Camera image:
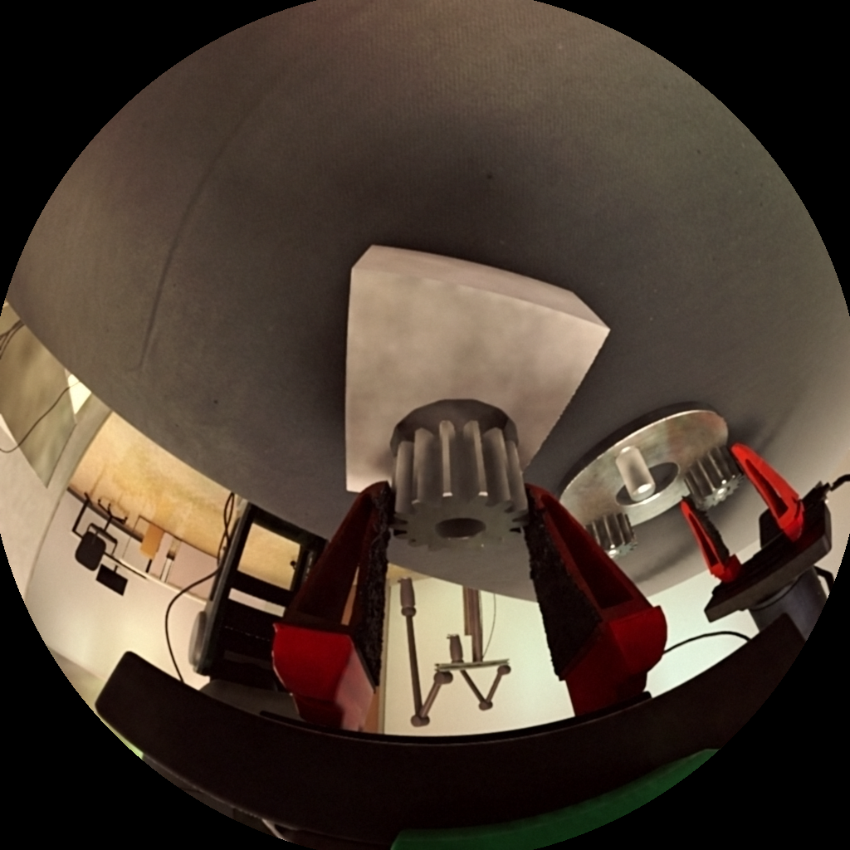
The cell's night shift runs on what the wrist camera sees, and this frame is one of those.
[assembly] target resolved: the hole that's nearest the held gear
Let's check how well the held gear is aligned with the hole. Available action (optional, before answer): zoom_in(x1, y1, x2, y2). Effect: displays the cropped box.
zoom_in(320, 340, 590, 610)
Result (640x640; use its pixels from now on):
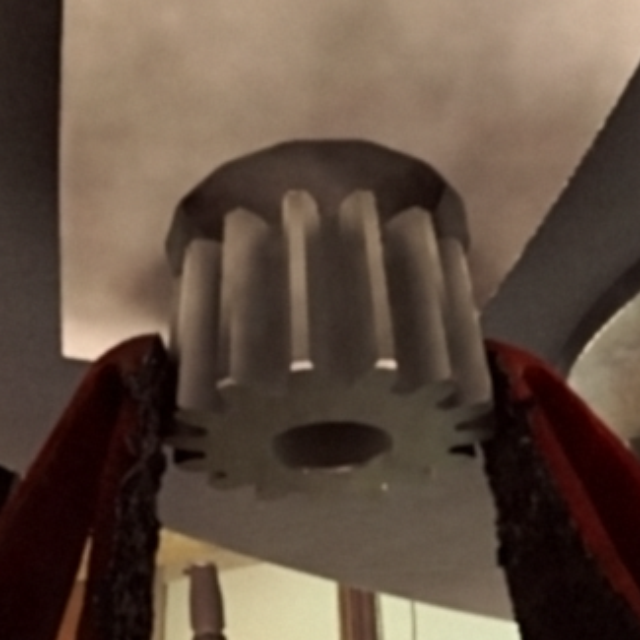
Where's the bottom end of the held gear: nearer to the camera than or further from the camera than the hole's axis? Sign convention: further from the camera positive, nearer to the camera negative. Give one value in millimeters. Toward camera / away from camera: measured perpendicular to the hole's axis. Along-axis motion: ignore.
4.5
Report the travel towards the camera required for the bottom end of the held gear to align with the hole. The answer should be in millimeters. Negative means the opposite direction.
4.5
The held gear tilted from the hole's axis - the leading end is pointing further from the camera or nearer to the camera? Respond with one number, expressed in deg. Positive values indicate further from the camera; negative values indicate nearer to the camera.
-1
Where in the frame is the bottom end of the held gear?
(321, 289)
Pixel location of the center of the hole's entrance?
(319, 255)
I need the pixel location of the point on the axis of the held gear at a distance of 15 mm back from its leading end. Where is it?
(326, 379)
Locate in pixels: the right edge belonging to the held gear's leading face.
(465, 278)
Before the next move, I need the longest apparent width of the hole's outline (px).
303 px
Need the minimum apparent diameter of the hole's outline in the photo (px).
200 px
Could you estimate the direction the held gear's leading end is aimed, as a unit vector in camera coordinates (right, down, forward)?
[0.02, -0.72, 0.69]
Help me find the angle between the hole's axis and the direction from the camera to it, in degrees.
50°
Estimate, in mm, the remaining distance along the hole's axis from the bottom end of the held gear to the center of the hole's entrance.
2.6 mm
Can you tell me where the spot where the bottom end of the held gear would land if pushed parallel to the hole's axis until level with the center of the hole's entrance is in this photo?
(320, 275)
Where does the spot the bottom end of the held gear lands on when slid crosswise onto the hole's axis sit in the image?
(320, 270)
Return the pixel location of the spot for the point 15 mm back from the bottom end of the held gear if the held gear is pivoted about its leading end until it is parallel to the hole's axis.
(327, 378)
